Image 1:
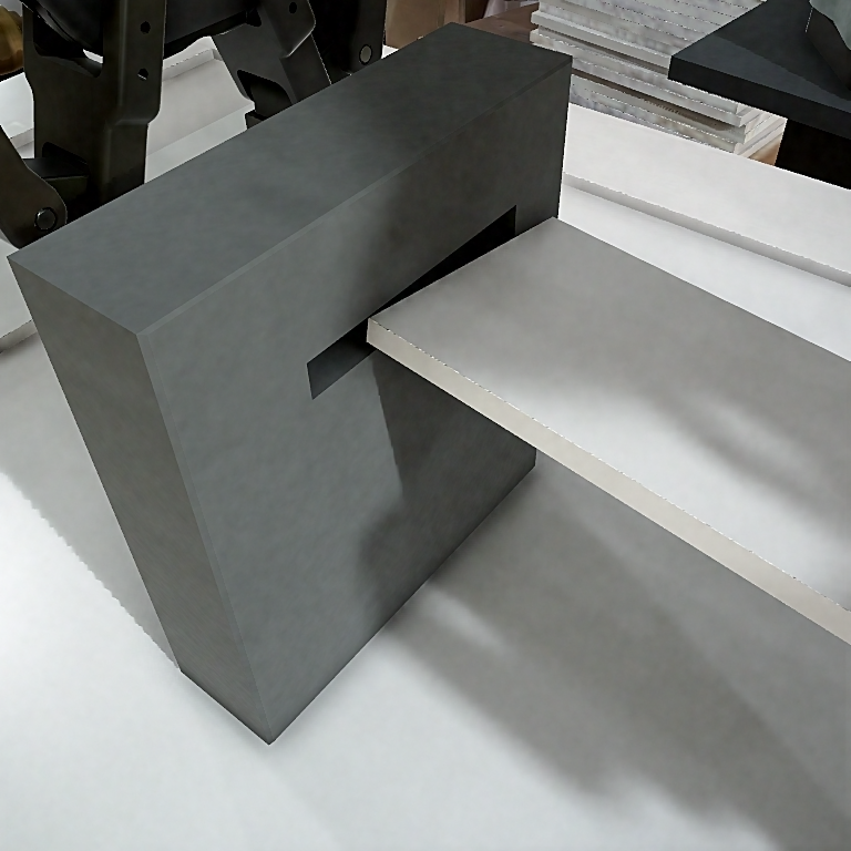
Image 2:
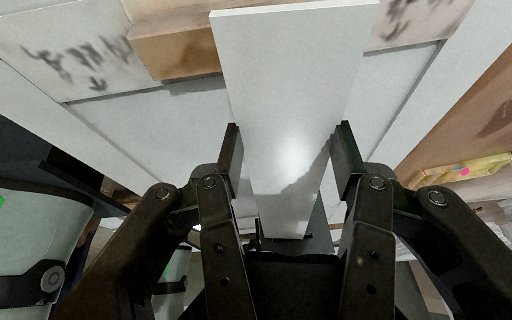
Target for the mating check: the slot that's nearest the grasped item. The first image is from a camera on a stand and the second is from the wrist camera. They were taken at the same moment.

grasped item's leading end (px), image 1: (468, 273)
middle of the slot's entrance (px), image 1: (422, 294)
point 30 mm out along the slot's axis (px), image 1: (569, 362)
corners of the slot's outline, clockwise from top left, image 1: (306, 363), (516, 204), (514, 239), (312, 400)
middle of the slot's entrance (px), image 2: (292, 237)
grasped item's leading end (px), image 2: (283, 236)
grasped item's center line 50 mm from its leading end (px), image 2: (283, 226)
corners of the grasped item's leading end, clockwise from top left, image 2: (264, 234), (302, 235), (302, 239), (264, 237)
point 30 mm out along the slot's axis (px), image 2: (292, 233)
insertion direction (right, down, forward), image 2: [0.13, 0.49, 0.86]
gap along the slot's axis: 1.0 mm
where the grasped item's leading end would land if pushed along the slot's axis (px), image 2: (283, 236)
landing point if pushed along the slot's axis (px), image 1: (463, 271)
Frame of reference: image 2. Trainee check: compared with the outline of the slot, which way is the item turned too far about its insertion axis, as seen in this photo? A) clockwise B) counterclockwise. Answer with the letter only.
A
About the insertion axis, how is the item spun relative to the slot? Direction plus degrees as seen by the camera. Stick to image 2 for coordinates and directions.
CW 8°
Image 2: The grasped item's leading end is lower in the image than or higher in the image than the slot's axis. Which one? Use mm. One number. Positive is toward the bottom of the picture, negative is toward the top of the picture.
-0.9
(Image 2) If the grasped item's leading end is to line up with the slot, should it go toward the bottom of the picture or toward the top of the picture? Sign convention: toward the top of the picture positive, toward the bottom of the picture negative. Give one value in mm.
-0.9
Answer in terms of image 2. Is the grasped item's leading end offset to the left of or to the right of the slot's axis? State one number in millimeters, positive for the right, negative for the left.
-12.1
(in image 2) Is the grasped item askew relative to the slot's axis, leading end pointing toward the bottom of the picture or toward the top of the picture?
down
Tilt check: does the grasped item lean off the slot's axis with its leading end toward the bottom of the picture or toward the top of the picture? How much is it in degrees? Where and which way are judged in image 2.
down, 4 degrees
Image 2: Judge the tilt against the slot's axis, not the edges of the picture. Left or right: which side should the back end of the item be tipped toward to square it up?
Left
